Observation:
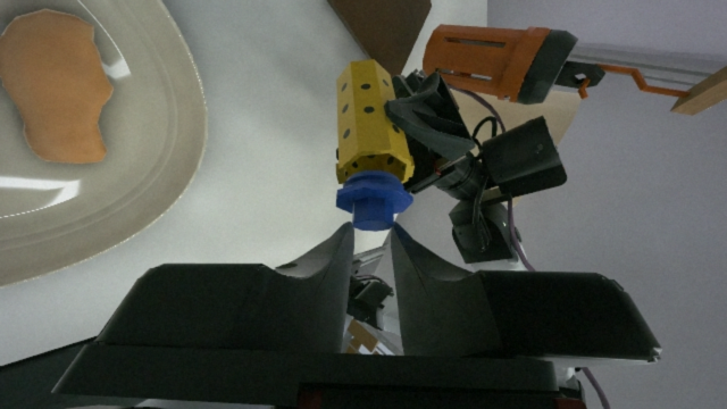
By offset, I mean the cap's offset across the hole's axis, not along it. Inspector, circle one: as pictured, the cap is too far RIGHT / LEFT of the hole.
Left
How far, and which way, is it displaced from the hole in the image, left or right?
2 mm left
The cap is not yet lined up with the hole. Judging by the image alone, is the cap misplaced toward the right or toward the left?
Toward the left
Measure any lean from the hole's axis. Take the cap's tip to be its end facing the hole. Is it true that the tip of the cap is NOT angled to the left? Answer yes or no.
yes
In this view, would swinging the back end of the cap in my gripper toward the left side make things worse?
Yes
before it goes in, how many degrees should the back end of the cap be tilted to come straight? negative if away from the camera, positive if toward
+8.8°
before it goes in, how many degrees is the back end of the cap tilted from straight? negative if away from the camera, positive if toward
-8.8°
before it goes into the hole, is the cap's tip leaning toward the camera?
yes
